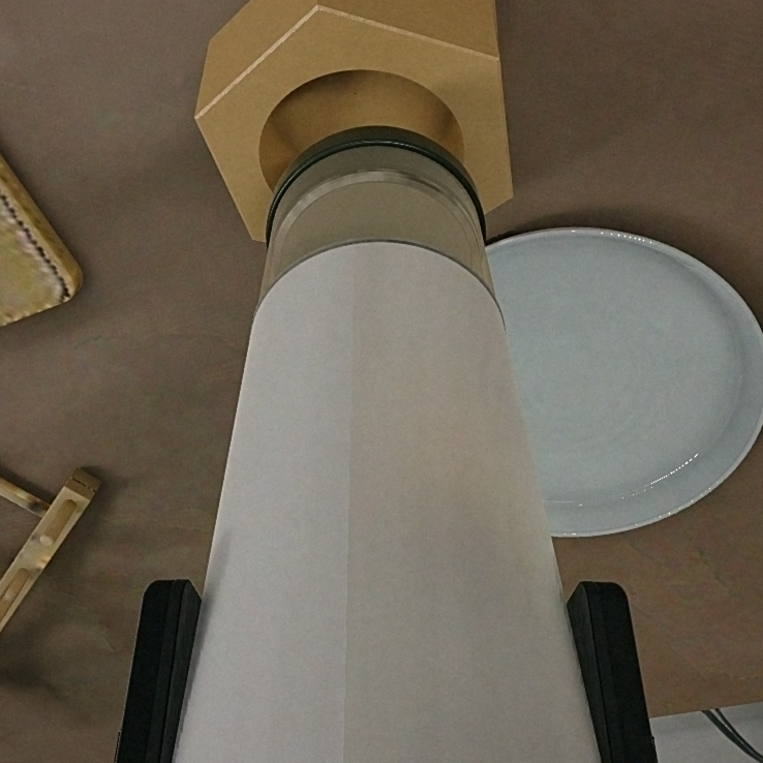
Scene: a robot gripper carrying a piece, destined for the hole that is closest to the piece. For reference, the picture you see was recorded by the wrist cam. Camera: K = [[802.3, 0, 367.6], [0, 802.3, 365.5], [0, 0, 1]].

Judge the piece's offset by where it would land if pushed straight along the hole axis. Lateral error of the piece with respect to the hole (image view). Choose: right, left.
Right

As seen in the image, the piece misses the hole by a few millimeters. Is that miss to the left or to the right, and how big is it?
To the right, 4 mm

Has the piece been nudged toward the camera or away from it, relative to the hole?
Toward it

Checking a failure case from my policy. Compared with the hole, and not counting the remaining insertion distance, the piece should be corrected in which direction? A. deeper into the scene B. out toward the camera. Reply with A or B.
A

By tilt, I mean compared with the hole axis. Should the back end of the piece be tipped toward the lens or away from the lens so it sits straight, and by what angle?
Away from the lens, 15.1°

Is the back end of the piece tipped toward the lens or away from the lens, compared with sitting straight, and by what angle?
Toward the lens, 15.1°

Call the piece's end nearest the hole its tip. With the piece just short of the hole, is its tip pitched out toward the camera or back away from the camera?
Back away from the camera
